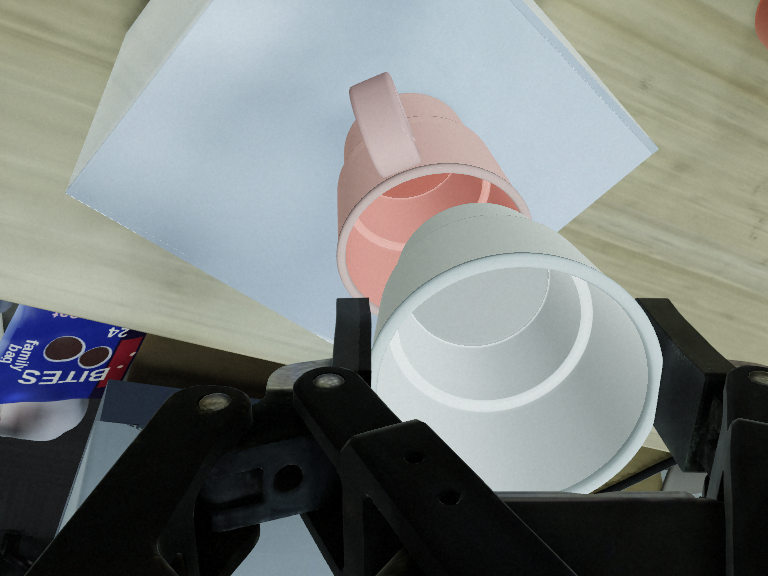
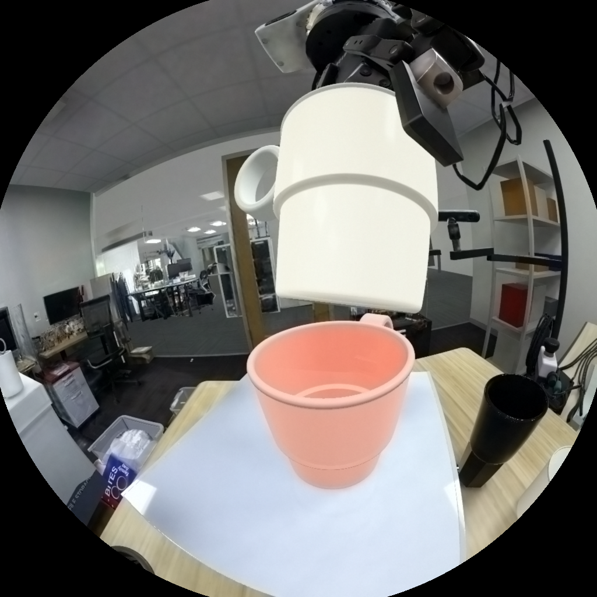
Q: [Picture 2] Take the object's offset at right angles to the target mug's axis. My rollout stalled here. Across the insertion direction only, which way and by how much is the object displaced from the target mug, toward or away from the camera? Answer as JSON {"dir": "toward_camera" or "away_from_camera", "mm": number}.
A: {"dir": "toward_camera", "mm": 5}

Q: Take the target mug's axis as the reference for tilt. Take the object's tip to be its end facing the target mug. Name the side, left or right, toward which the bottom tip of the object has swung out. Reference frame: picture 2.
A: left

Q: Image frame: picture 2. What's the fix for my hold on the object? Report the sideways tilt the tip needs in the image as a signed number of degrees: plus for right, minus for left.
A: 11°

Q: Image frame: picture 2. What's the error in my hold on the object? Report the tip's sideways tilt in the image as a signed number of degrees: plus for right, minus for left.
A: -11°

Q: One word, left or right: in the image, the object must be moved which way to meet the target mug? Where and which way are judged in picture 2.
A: left

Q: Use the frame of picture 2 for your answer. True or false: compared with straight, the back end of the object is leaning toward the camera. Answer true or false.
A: false
